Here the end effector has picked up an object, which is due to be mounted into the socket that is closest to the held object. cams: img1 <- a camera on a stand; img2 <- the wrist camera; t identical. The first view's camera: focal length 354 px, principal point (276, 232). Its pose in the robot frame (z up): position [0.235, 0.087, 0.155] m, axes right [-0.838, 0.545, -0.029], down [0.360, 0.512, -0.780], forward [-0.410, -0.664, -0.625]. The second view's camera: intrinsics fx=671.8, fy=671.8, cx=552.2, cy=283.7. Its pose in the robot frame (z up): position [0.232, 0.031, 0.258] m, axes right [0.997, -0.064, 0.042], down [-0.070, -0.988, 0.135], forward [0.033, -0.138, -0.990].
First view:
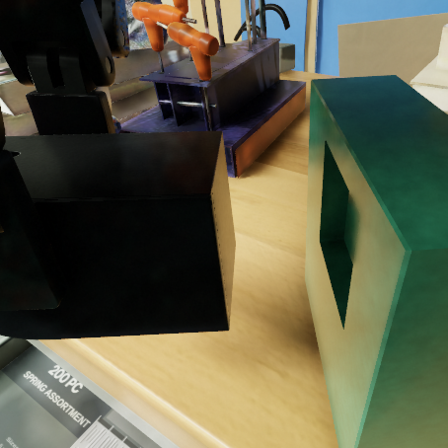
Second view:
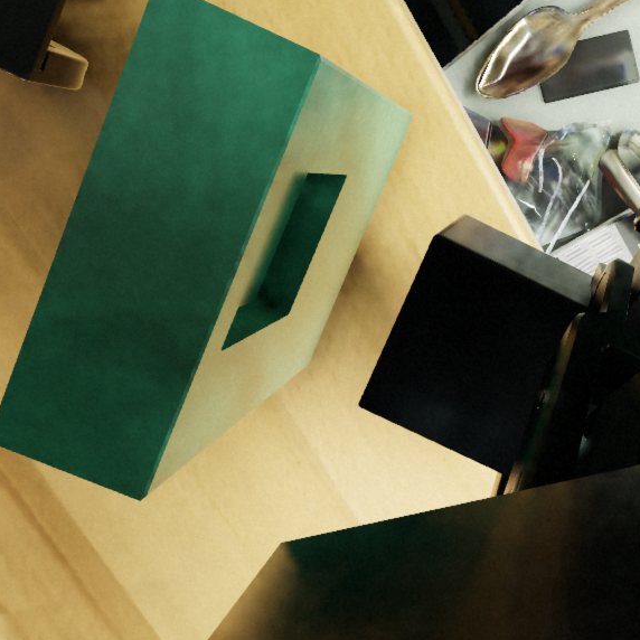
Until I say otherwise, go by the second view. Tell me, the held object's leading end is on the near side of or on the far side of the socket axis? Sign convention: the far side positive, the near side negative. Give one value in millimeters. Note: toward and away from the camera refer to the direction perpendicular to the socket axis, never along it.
-9.3
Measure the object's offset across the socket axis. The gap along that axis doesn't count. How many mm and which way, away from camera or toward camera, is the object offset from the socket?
9.3 mm toward the camera.
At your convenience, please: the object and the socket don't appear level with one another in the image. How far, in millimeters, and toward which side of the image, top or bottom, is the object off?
Toward the top, 1.8 mm
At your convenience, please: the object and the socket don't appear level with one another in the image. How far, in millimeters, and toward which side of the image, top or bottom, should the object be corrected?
Toward the bottom, 1.8 mm
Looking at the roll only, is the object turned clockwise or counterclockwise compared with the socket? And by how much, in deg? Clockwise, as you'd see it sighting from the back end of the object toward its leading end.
4 degrees counterclockwise
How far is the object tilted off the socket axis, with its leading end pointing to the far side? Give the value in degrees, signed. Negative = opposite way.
0
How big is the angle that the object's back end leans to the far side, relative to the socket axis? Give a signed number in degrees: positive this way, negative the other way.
0
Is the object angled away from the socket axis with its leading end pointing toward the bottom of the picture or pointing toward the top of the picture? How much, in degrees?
1 degree up
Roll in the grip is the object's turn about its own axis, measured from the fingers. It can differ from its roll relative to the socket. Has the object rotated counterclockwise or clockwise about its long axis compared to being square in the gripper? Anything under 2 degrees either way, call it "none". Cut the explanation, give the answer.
none
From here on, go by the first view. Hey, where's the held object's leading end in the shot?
(227, 225)
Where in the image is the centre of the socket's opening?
(334, 232)
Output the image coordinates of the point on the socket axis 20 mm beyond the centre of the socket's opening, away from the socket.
(274, 236)
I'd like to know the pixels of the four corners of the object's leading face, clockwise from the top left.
(223, 129), (236, 242), (231, 332), (210, 194)
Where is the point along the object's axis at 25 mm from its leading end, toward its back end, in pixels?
(144, 230)
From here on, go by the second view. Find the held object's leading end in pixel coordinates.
(413, 299)
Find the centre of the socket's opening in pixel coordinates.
(291, 253)
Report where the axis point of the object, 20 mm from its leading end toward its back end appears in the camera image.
(485, 332)
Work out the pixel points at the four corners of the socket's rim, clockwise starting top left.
(293, 171), (347, 174), (289, 314), (220, 351)
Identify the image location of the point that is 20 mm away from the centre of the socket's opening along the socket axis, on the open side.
(362, 284)
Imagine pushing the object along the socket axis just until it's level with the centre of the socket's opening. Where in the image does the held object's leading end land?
(284, 242)
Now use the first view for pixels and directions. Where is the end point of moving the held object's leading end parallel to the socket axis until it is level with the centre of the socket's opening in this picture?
(338, 217)
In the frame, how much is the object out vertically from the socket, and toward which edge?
4.5 mm, toward the top edge
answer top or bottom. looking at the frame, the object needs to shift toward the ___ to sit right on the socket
bottom
